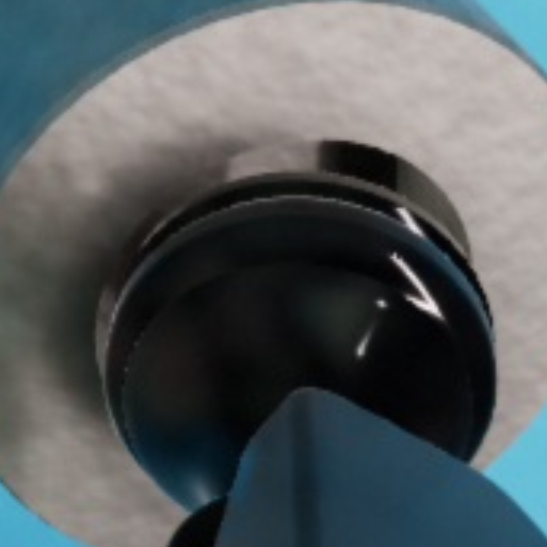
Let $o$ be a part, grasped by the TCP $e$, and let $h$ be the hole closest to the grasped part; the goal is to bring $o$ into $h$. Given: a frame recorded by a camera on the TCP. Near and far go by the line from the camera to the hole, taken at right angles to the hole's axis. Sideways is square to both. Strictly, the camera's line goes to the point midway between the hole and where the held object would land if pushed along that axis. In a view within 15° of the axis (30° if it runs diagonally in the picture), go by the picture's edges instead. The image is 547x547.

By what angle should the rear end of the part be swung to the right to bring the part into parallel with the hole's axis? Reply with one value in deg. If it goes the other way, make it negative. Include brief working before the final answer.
Leading end at [300, 326]
10 mm back along its center line: [292, 443]
If it were straight, that would be at [363, 440]
The difference has a component of 63.7 px to the left
At about 20.98 px/mm, that's 63.7 / 20.98 = 3.0 mm
Its rear end leans asin(3.0 / 10) = 17° that way, so its leading end points to the right
Final answer: 17

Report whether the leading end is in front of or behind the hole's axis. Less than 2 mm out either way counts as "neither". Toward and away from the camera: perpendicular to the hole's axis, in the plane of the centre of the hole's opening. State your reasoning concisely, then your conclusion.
Leading end at [300, 326], hole at [286, 313]
Gap along the axis ≈ 3.5 mm
Pushed straight in, it lands at [281, 291]
Its miss has a component of 22.5 px toward the viewer
Scale that way ≈ 14.69 px/mm
Offset = 22.5 / 14.69 = 1.5 mm
Final answer: neither
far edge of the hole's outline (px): [357, 441]
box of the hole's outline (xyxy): [96, 139, 472, 470]
